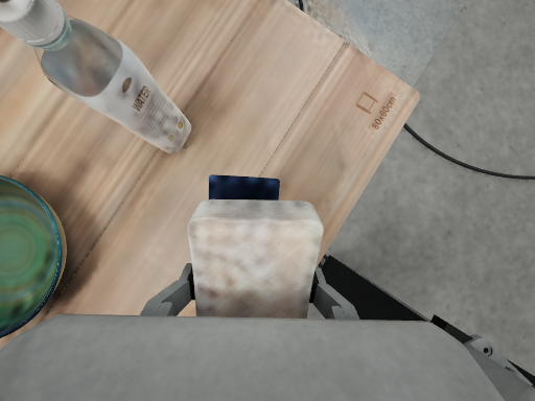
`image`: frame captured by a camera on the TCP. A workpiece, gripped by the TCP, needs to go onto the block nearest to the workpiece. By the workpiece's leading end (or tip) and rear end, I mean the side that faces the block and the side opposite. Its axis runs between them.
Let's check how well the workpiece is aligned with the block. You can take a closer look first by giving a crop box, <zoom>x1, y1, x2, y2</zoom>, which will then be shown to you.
<zoom>150, 60, 480, 390</zoom>
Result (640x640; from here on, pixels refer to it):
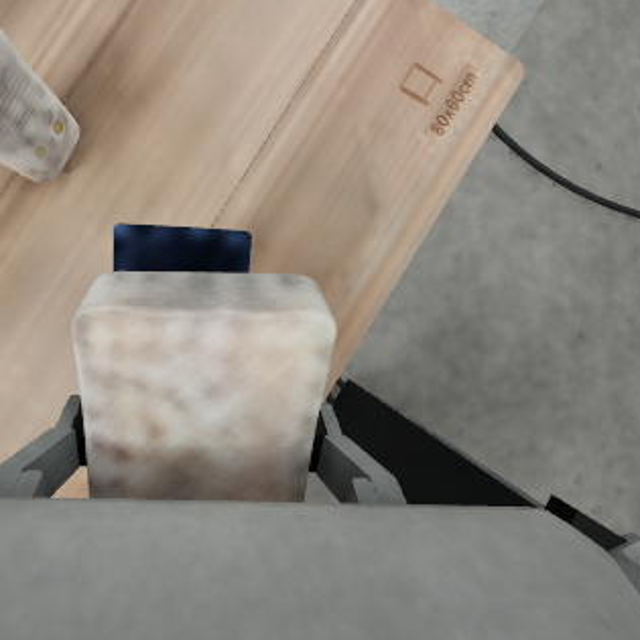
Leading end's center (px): [200, 409]
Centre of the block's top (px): [179, 366]
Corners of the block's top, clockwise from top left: [112, 222], [252, 227], [244, 508], [103, 509]
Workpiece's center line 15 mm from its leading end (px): [199, 440]
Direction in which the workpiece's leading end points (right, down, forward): [-0.04, -0.43, 0.90]
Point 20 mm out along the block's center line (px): [176, 376]
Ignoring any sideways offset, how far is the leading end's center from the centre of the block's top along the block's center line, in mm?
Hard to tell when looking along the axis: about 26 to 47 mm. A look from the side would help.
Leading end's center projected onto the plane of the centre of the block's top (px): [200, 389]
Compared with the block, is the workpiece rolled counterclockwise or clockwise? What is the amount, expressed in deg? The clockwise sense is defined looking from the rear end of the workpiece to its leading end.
0 degrees
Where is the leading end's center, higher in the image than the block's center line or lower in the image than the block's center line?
Lower
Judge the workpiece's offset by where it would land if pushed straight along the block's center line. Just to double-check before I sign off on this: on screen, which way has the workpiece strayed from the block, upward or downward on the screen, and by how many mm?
Downward, 10.4 mm
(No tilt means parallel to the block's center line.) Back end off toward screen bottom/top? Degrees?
Toward screen bottom, 26°
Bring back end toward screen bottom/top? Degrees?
Toward screen top, 26°
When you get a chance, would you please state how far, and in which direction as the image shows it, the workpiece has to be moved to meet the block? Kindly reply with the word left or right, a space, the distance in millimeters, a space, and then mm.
left 9.7 mm
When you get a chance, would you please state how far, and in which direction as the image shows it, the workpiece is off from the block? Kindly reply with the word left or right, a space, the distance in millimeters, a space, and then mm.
right 9.7 mm
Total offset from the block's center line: 14.2 mm
